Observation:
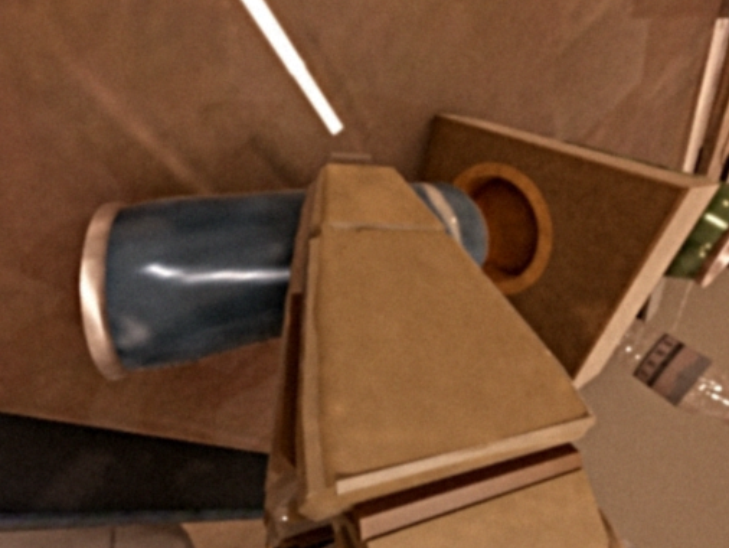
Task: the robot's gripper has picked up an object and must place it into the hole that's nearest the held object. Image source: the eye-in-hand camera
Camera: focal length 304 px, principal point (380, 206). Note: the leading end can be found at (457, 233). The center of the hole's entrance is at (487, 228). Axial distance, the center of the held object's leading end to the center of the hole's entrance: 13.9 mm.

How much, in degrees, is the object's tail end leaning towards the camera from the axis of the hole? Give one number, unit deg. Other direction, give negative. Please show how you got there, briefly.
If it were straight, the object would be seen about 45° from end-on
It's seen about 50° from end-on
Its tail end leans 50 - 45 = 5° away from the camera, so its leading end points towards the camera
Answer: -5
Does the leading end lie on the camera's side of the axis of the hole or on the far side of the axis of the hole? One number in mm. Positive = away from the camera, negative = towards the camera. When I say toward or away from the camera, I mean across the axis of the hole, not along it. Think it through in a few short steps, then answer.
Leading end at (457, 233), hole at (487, 228)
Gap along the axis ≈ 13.9 mm
Pushed straight in, it lands at (476, 230)
Its miss has a component of 10.8 px away from the camera
Scale that way ≈ 1.54 px/mm
Offset = 10.8 / 1.54 = 7.0 mm
Answer: 7.0
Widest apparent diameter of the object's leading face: 87 px
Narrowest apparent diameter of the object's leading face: 57 px
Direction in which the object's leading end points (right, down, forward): [0.89, -0.08, 0.45]
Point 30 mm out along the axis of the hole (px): (443, 235)
